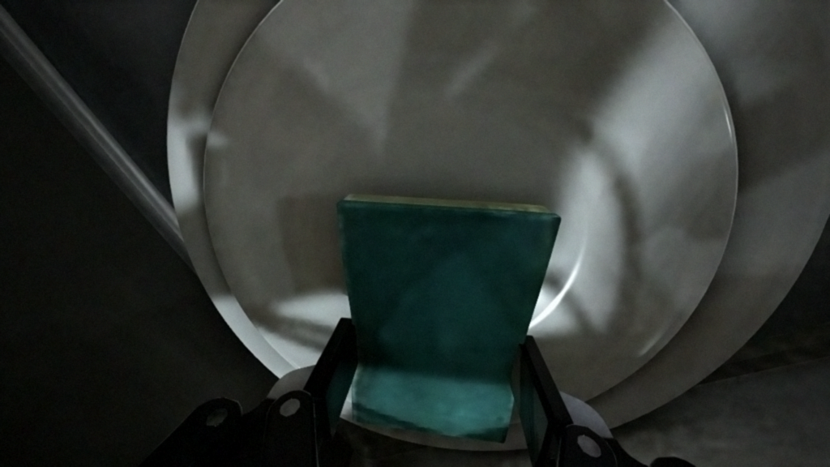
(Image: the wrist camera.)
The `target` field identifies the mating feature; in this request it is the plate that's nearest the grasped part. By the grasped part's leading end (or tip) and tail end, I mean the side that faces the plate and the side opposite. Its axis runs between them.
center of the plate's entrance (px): [438, 260]
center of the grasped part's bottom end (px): [434, 320]
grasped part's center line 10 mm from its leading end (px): [433, 336]
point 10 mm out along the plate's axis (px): [438, 271]
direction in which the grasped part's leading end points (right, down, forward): [0.09, -0.37, 0.92]
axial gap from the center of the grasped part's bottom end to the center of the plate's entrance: 3.5 mm
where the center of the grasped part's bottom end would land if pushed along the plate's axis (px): [434, 316]
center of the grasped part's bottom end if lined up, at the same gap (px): [438, 264]
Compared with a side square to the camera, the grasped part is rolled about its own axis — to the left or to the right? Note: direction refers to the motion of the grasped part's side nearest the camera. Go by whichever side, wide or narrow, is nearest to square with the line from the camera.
right
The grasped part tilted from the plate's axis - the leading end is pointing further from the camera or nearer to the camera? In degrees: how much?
1° nearer
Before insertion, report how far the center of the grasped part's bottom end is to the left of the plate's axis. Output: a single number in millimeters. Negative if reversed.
0.0
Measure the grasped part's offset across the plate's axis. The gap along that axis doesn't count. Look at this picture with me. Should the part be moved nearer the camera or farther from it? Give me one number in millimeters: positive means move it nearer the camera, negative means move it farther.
+29.2 mm
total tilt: 2°
